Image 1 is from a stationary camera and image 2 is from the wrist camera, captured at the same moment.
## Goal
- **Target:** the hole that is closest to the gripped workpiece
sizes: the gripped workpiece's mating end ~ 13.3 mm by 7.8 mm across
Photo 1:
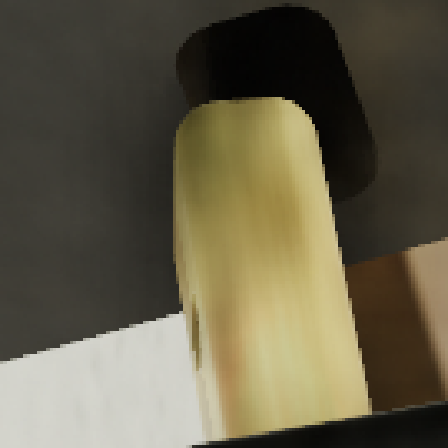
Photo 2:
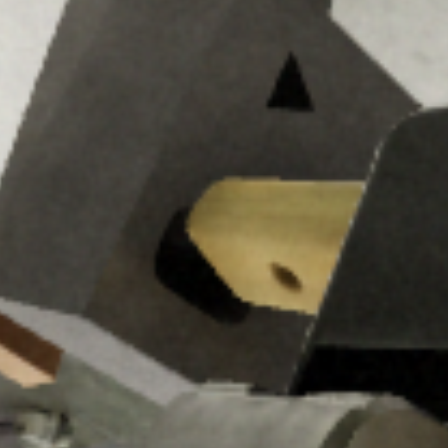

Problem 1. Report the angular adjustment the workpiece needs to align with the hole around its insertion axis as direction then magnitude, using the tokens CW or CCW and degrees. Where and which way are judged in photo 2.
CCW 17
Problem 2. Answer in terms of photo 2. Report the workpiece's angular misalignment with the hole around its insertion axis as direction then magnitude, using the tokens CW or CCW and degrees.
CW 17
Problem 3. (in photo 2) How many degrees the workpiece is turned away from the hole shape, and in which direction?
17° clockwise
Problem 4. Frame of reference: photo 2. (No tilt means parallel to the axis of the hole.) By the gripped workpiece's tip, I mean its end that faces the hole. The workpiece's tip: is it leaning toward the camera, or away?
away
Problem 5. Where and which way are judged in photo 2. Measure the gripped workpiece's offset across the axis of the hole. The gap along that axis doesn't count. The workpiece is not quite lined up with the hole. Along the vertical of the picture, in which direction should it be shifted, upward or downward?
Downward
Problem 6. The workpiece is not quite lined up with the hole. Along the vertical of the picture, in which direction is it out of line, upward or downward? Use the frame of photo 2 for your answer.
Upward
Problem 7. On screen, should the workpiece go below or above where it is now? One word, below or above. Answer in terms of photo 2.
below
